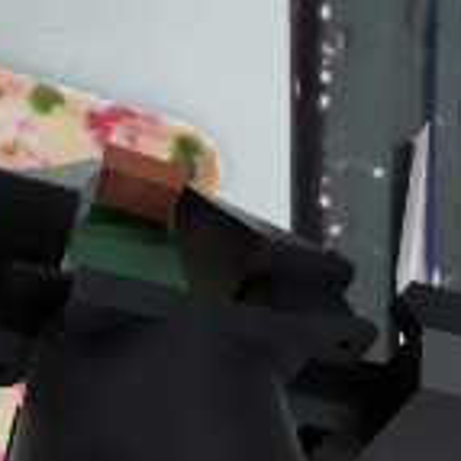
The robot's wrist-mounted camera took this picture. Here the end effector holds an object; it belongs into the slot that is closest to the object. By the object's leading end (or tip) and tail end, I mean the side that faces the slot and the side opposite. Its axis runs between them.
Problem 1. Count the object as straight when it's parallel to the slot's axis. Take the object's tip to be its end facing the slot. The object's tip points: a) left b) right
a

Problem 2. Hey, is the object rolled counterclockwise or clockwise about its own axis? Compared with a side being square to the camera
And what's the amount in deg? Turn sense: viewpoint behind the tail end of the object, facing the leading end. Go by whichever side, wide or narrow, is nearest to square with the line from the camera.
4° counterclockwise

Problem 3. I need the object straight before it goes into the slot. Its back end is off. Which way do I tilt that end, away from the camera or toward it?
Away from the camera.

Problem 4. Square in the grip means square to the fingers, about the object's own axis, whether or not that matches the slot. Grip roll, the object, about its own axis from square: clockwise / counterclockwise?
clockwise

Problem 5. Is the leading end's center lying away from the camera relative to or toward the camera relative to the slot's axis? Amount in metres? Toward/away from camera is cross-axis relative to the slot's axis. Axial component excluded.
Unclear from this view: probably between 0.0100 m toward and 0.0020 m away. A closer look or another angle would help.

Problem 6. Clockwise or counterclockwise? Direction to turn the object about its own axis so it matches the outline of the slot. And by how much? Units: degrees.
9° counterclockwise

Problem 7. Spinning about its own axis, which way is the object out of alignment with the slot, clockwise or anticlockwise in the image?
It's out clockwise.
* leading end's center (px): [130, 203]
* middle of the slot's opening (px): [128, 216]
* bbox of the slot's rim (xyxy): [86, 203, 169, 231]
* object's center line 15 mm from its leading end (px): [140, 175]
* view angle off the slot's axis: 59°
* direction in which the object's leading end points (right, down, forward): [-0.26, 0.77, 0.58]
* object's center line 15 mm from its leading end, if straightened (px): [135, 171]
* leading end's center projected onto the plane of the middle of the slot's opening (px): [128, 217]
